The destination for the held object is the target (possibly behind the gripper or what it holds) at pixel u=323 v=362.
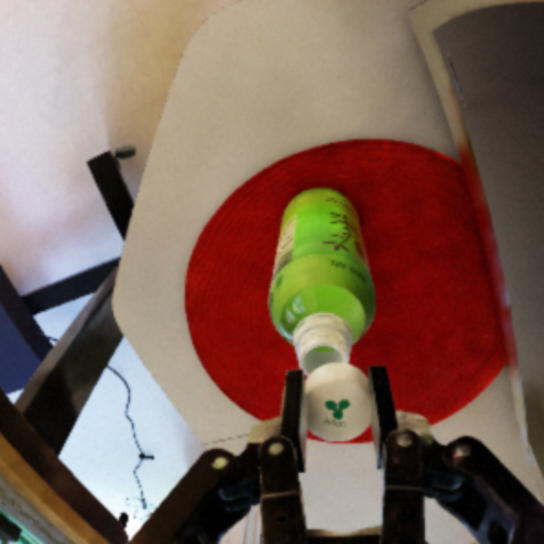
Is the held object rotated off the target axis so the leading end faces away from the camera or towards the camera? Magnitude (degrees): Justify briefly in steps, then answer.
Leading end at (337, 392)
10 mm back along its center line: (337, 403)
If it were straight, that would be at (337, 408)
The difference has a component of 4.5 px towards the camera
At about 1.7 px/mm, that's 4.5 / 1.7 = 2.6 mm
Its tail end leans asin(2.6 / 10) = 15° that way, so its leading end points away from the camera
So: 15° away
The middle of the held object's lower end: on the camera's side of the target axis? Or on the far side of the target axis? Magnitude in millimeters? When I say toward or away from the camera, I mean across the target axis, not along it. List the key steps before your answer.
Leading end at (337, 392), target at (323, 362)
Gap along the axis ≈ 30.9 mm
Pushed straight on, it lands at (334, 350)
Its miss has a component of 12.0 px towards the camera
Scale that way ≈ 1.58 px/mm
Offset = 12.0 / 1.58 = 7.6 mm
So: 7.6 mm to the camera's side
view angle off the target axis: 39°
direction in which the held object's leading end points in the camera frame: [0.04, -0.33, 0.94]
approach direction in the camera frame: [0.02, -0.57, 0.82]
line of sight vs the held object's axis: 27°
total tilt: 15°
